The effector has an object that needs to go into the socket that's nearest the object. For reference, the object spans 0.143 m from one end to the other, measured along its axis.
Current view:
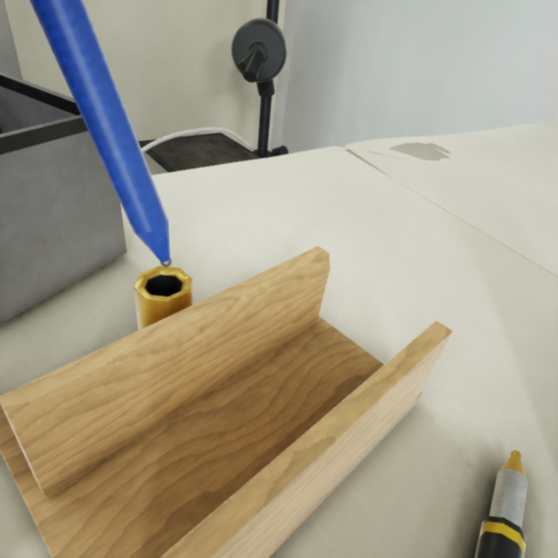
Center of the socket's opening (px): [163, 282]
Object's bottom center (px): [168, 266]
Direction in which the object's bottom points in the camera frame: [0.20, 0.81, 0.55]
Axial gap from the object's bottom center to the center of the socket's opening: 4 mm
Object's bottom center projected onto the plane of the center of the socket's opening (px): [168, 275]
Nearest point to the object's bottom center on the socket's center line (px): [163, 272]

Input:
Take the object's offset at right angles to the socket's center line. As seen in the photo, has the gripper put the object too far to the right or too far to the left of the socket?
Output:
It has put it too far to the right.

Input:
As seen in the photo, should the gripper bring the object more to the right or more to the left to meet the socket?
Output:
It should bring it more to the left.

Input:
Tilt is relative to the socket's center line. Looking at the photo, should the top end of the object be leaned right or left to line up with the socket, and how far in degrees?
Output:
Right, 17°

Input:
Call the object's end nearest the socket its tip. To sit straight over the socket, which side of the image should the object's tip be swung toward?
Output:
Left

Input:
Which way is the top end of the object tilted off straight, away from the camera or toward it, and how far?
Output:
Away from the camera, 8 degrees

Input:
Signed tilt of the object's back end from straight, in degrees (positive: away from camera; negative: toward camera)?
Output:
+8°

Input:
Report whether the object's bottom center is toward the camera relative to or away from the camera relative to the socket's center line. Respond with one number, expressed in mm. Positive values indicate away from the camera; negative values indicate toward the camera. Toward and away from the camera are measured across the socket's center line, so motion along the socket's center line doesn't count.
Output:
3

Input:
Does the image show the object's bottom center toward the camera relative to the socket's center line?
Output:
No
